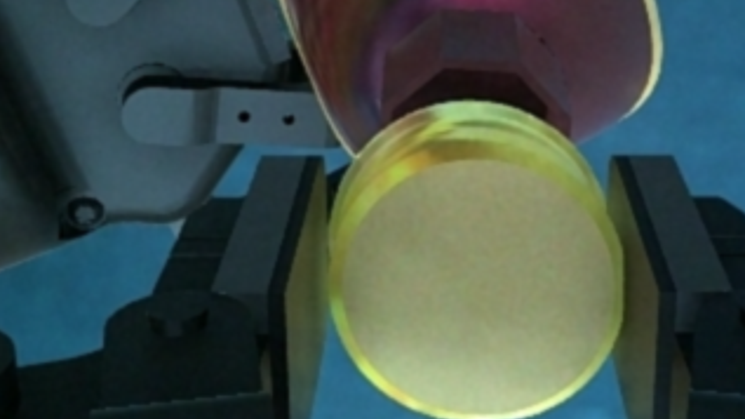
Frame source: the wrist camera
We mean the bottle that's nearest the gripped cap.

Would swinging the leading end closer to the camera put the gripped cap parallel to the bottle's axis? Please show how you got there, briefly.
If it were straight, the gripped cap would be seen about 30° from end-on
It's seen about 14° from end-on
Its back end leans 30 - 14 = 16° closer to the camera, so its leading end points farther from the camera
Answer: yes
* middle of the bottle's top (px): [473, 148]
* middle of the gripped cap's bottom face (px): [469, 235]
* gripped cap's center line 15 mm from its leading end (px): [472, 269]
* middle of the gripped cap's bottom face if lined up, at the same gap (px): [478, 239]
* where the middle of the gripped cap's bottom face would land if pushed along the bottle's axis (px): [465, 144]
